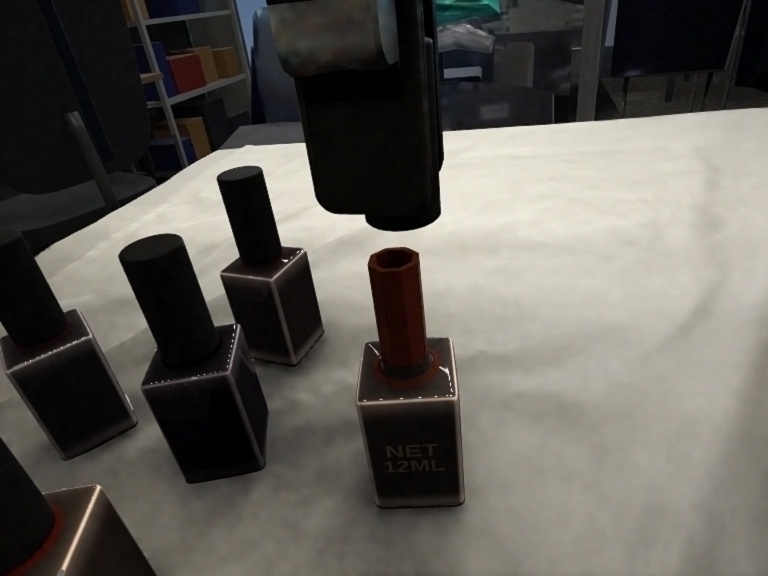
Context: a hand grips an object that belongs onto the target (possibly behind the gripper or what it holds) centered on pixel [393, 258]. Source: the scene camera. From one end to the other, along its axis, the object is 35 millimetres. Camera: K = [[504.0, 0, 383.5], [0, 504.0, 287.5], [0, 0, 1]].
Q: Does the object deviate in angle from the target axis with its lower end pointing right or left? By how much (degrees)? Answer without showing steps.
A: 1° left
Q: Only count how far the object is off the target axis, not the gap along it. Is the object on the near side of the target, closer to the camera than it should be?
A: Yes
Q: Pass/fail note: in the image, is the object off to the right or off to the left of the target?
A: Off to the right
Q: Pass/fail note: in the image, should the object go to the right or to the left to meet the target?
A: To the left
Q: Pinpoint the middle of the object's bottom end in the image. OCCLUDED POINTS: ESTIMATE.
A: (403, 215)
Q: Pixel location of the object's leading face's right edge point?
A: (440, 211)
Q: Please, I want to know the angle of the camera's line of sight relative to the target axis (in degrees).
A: 62
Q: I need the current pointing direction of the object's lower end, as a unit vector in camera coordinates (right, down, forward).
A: [0.10, 0.85, 0.52]
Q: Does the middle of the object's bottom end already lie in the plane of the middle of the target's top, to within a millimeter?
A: No
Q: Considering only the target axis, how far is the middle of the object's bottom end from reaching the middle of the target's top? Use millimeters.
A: 11.6 mm
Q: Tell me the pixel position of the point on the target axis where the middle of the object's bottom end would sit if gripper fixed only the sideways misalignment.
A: (388, 213)
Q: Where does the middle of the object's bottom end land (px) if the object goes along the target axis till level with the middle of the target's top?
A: (407, 261)
